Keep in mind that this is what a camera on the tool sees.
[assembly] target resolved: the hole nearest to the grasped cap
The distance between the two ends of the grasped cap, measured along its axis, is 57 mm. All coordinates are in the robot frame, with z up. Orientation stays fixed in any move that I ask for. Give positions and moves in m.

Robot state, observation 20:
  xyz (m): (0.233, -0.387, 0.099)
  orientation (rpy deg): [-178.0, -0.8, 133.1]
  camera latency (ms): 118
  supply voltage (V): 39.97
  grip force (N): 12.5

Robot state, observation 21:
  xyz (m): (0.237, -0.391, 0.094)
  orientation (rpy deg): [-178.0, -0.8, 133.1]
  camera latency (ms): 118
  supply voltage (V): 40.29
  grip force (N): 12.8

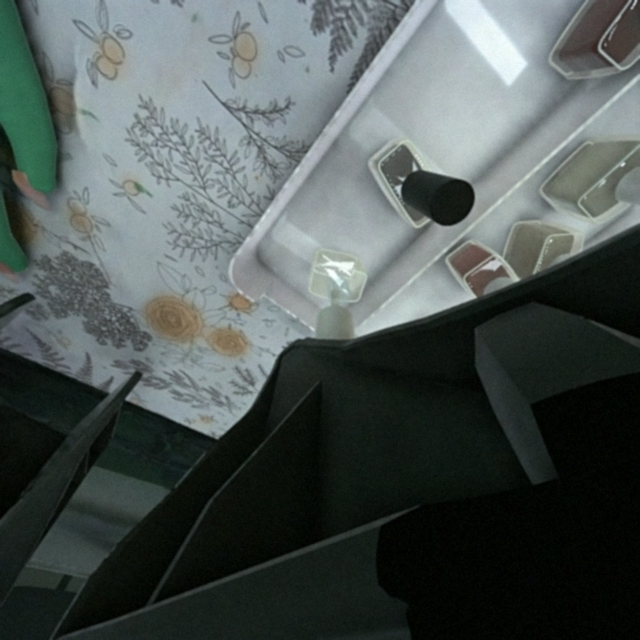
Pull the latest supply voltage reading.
40.29 V
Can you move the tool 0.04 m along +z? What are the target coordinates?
(0.237, -0.391, 0.134)
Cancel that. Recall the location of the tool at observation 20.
(0.233, -0.387, 0.099)
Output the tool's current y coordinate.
-0.391 m
